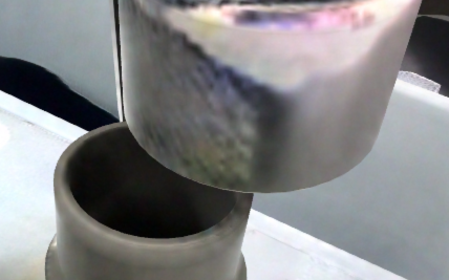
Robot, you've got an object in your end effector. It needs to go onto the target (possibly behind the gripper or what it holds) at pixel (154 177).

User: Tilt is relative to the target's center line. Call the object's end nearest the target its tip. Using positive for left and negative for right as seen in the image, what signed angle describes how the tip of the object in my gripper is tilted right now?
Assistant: -3.7°
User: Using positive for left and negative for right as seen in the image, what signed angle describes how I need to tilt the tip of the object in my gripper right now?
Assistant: 3.7°
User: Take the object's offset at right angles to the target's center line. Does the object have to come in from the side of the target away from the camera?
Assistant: Yes
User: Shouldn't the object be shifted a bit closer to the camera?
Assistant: Yes
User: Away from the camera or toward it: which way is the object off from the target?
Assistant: away
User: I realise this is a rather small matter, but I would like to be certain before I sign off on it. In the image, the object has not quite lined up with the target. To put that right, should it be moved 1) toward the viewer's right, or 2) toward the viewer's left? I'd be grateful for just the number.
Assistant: 2
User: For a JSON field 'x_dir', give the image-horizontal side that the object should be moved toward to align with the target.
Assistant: left
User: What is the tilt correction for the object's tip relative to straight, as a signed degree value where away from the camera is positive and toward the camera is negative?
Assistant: -3.6°
